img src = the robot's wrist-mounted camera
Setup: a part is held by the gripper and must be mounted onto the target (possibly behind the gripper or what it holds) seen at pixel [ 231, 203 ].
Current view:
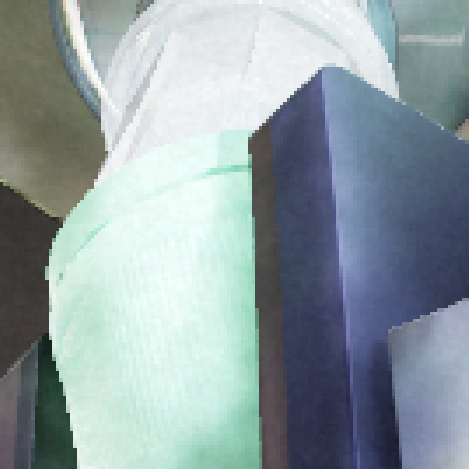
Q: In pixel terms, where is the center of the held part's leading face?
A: (222,249)
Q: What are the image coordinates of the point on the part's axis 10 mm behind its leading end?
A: (252,361)
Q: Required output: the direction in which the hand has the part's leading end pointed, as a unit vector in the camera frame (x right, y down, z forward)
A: [-0.21, -0.67, 0.71]
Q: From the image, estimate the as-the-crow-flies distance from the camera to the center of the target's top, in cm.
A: 14.7 cm
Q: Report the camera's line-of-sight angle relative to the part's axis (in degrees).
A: 51
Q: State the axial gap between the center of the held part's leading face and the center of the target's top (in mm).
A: 8.3
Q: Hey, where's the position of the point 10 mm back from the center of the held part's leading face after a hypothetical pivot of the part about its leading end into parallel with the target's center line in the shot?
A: (209,305)
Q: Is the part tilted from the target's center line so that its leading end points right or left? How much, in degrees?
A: 21° left
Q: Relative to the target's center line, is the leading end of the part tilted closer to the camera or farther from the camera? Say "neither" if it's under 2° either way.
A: closer
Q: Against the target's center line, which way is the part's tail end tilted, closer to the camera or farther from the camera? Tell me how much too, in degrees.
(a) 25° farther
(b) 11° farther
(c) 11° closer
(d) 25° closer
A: a
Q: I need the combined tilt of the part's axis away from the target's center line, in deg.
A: 32
